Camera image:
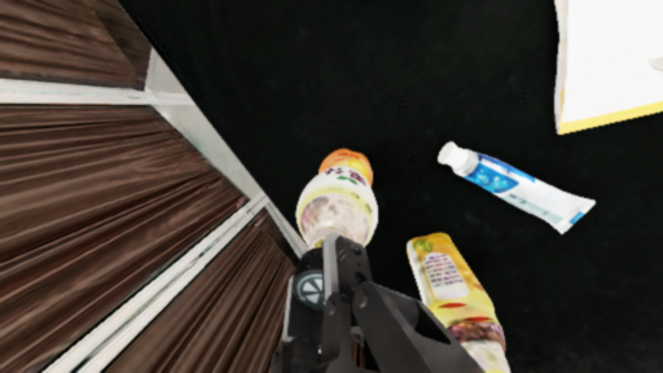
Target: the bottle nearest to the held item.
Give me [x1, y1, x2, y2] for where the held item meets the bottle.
[280, 210, 410, 340]
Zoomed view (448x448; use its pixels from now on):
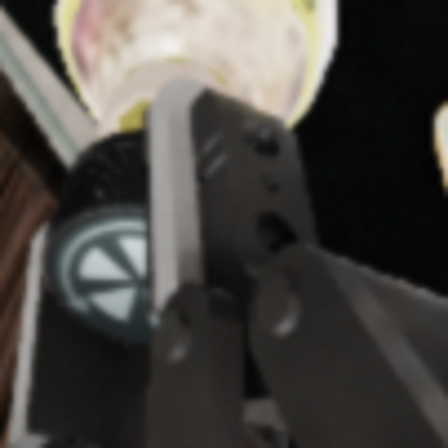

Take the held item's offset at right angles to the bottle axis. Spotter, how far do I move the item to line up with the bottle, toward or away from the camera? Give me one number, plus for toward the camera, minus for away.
+2.5 mm

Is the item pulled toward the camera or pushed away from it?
pushed
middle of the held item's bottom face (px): (158, 202)
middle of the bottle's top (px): (166, 153)
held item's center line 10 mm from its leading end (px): (147, 250)
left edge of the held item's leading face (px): (66, 180)
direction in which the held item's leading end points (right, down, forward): [0.14, -0.45, 0.88]
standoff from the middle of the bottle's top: 10.5 mm
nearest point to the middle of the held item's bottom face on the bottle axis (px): (158, 189)
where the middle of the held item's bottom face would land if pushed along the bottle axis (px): (166, 165)
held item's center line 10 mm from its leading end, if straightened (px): (149, 242)
